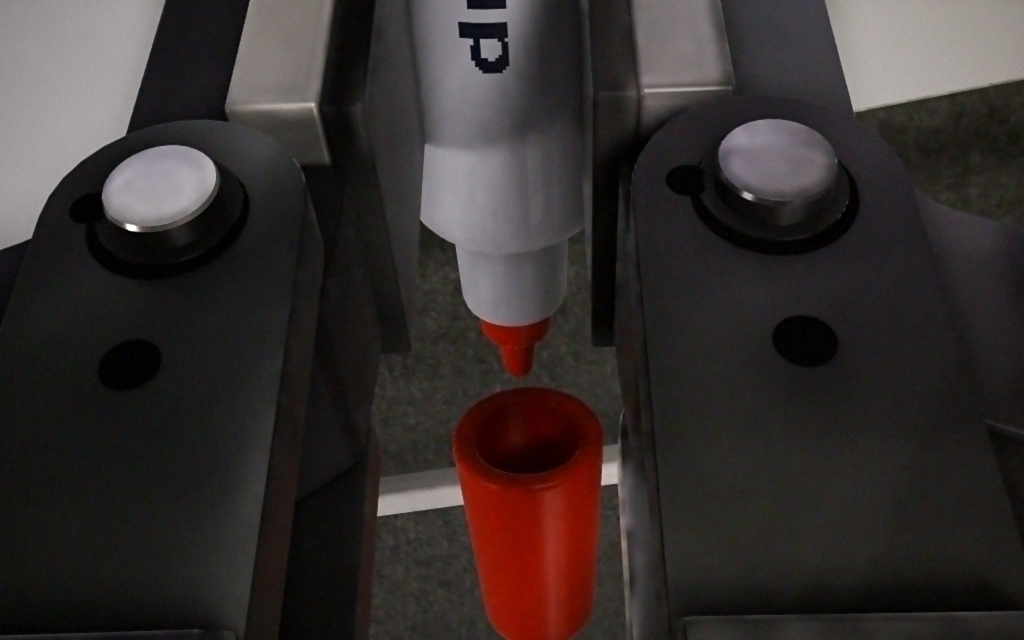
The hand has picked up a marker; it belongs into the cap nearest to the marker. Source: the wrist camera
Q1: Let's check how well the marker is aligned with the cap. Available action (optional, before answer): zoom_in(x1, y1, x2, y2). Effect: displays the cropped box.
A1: zoom_in(290, 110, 780, 600)
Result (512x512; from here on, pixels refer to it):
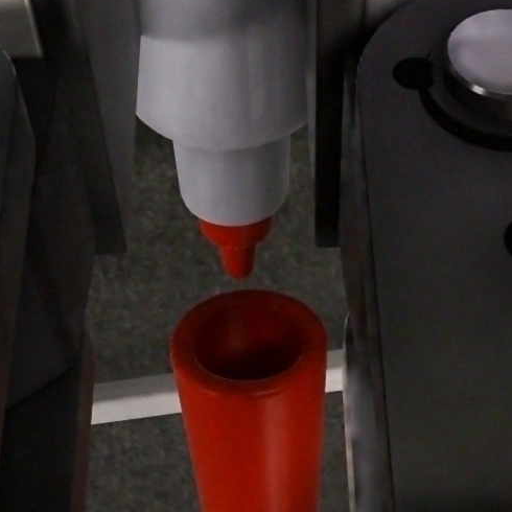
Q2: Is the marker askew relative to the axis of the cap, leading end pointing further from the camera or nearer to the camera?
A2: Further
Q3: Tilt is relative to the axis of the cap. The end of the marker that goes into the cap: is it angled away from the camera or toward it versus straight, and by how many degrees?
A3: Away from the camera, 7°
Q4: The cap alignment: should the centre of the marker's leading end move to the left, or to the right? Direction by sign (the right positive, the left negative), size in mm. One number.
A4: 0
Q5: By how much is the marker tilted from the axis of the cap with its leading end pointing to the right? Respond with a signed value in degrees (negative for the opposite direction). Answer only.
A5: -1
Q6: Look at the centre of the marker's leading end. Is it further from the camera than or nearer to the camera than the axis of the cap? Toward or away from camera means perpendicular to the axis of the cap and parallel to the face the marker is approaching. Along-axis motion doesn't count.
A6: Further
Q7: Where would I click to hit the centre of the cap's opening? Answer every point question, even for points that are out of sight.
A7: (248, 336)
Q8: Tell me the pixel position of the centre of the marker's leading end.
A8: (239, 280)
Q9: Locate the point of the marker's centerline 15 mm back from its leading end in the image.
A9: (233, 169)
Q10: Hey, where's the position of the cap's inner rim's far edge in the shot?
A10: (245, 298)
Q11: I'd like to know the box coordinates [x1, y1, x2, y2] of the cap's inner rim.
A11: [191, 299, 305, 377]
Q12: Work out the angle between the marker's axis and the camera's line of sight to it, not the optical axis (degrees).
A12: 43 deg
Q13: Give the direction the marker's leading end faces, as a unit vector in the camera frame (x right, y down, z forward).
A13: [0.04, 0.72, 0.70]
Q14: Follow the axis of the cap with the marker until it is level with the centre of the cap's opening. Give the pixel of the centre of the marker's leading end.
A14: (242, 319)
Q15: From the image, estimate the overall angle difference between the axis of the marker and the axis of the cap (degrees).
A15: 7 deg
